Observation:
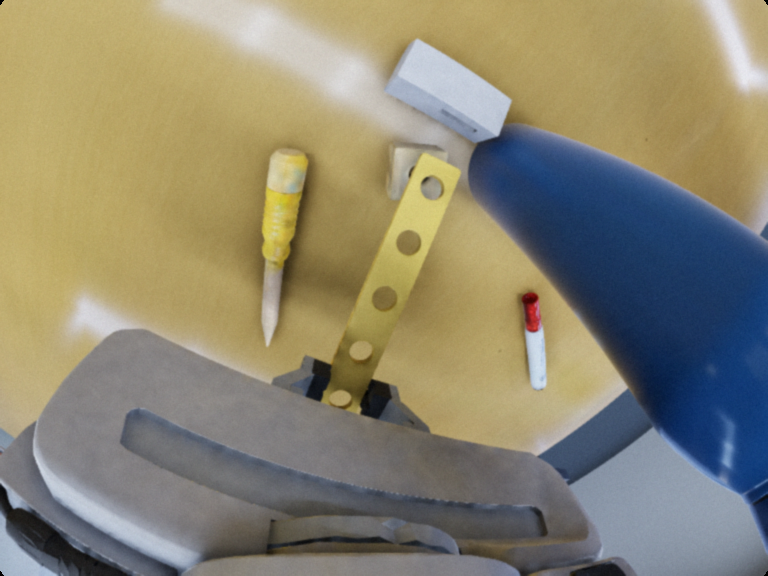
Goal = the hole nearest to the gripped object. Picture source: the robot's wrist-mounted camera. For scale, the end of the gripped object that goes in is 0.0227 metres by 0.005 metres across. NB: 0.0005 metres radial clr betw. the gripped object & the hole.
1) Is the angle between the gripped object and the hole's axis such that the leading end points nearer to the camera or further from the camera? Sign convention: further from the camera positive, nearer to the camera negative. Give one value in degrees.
1
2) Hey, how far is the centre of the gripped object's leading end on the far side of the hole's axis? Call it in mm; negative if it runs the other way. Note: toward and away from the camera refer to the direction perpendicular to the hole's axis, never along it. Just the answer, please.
-6.3
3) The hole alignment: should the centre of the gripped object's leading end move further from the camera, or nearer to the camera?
further
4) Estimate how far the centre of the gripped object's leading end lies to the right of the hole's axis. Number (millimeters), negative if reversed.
0.5
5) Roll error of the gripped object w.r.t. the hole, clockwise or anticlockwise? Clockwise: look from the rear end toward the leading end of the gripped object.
anticlockwise
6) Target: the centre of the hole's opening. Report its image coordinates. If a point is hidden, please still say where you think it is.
x=458, y=121
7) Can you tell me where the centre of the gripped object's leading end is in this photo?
x=442, y=161
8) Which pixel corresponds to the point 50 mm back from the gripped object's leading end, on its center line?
x=403, y=250
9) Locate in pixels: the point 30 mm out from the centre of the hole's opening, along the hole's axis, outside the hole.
x=438, y=167
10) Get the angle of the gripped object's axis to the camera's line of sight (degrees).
71 degrees
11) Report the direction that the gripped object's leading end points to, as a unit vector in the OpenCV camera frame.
[0.40, -0.91, -0.09]
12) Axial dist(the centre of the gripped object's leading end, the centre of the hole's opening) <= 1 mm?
no
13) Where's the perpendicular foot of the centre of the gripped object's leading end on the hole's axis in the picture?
x=439, y=164
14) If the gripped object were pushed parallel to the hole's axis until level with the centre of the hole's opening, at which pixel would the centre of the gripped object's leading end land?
x=460, y=116
